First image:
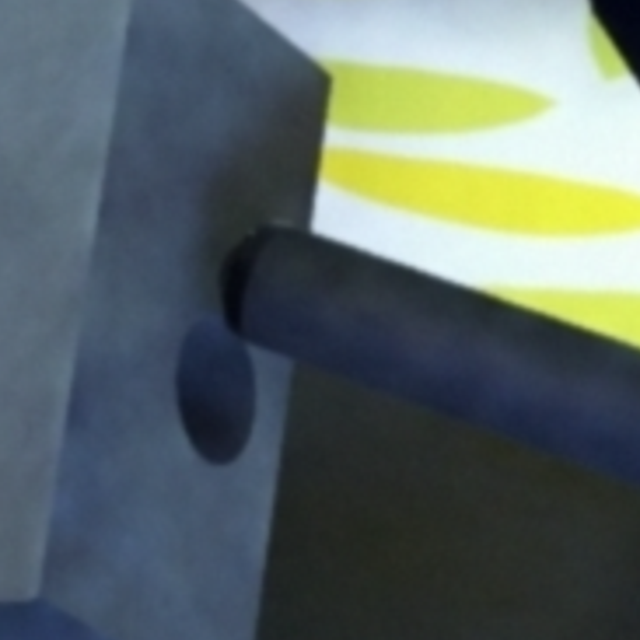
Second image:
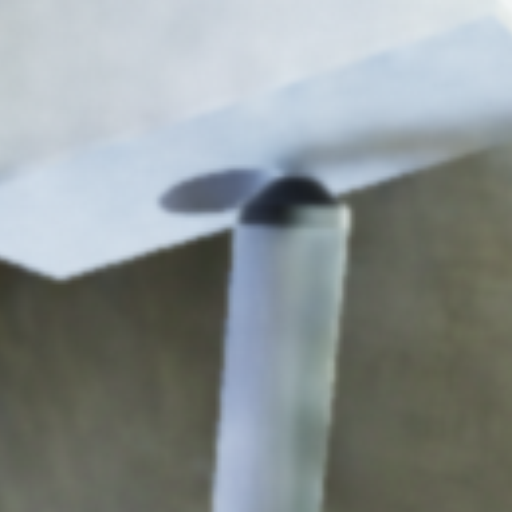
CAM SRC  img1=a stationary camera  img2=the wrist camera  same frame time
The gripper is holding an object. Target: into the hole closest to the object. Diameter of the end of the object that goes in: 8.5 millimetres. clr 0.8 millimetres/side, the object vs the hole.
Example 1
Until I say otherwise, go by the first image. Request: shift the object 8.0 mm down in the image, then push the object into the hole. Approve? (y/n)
No. Tilt the object's back end 22.2° up in the image and 4.9° closer to the camera, pivoting on its leading end. Then make that move, and slide it straight in.
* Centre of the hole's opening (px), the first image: (216, 389)
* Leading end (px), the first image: (226, 268)
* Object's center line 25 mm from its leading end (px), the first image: (559, 387)
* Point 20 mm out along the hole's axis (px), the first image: (480, 370)
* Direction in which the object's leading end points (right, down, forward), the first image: [-0.86, -0.32, 0.40]
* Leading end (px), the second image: (295, 173)
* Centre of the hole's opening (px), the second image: (221, 192)
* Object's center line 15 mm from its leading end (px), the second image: (278, 375)
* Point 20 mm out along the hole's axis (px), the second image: (253, 442)
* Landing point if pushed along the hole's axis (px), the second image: (293, 154)
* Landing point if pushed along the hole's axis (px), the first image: (208, 270)
